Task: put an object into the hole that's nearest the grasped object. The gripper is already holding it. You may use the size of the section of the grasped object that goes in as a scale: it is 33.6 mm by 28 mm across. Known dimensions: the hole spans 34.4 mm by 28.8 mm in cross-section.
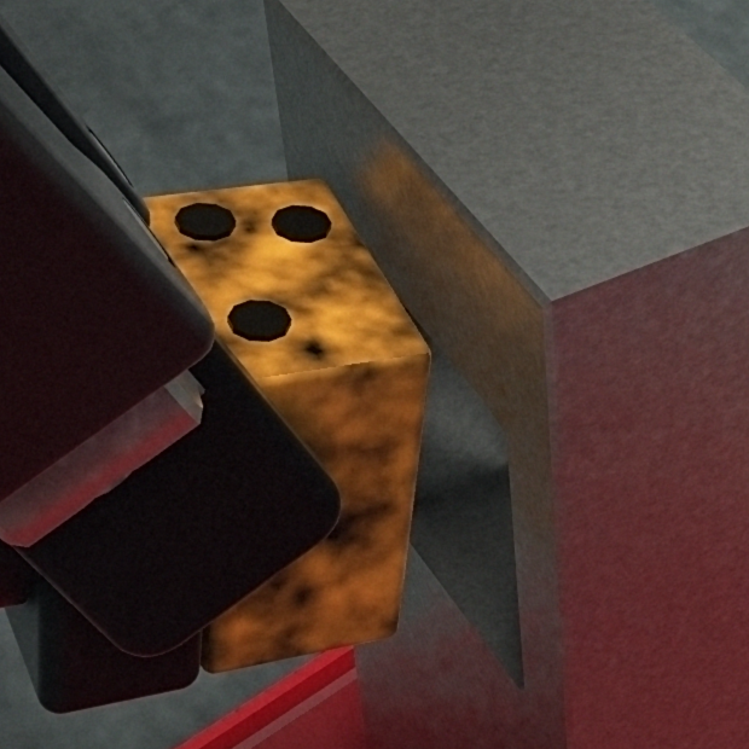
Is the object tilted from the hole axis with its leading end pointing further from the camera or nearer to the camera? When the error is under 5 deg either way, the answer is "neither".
neither
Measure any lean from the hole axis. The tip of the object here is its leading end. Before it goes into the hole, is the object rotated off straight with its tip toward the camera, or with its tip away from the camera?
It's rotated with its tip away from the camera.
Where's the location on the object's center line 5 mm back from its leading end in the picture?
(310, 415)
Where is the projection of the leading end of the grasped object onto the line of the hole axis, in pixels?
(387, 498)
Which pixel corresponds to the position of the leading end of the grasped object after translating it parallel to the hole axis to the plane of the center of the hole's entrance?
(419, 385)
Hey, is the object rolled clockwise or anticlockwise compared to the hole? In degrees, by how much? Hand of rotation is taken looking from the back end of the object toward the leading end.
0 deg
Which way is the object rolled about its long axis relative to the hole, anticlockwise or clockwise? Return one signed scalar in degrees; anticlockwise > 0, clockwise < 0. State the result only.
0
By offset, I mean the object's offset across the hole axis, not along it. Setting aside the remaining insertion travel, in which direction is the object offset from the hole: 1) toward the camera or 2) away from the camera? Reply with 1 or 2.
1
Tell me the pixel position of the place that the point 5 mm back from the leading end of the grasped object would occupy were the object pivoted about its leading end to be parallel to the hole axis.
(312, 426)
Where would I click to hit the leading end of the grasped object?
(363, 406)
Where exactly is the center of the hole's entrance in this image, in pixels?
(442, 475)
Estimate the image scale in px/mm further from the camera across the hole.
3.1
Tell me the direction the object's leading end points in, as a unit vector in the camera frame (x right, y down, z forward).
[0.87, -0.14, 0.47]
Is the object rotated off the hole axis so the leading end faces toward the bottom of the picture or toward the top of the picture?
down
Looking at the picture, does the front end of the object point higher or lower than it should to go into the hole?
lower
